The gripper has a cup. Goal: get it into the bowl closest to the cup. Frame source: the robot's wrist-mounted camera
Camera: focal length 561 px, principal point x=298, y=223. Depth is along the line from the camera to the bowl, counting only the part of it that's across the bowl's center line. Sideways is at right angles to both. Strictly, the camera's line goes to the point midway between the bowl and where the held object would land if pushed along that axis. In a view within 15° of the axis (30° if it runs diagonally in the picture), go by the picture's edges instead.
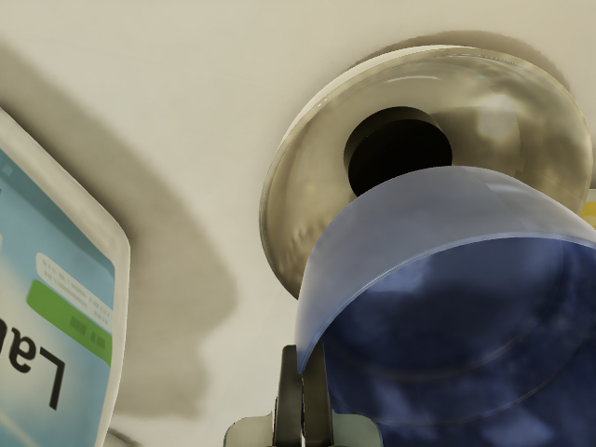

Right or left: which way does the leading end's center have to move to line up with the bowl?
right
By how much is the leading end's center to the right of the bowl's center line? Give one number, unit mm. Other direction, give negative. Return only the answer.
-10
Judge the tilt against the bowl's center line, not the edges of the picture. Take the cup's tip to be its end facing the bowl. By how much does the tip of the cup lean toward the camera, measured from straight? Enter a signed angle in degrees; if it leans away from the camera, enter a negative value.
-6°
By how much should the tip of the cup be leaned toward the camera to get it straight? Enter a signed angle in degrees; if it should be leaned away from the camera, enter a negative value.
6°
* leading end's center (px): x=431, y=281
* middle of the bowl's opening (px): x=427, y=213
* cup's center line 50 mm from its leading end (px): x=478, y=385
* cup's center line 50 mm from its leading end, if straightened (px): x=482, y=395
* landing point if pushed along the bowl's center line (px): x=403, y=219
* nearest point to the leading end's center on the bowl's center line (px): x=458, y=274
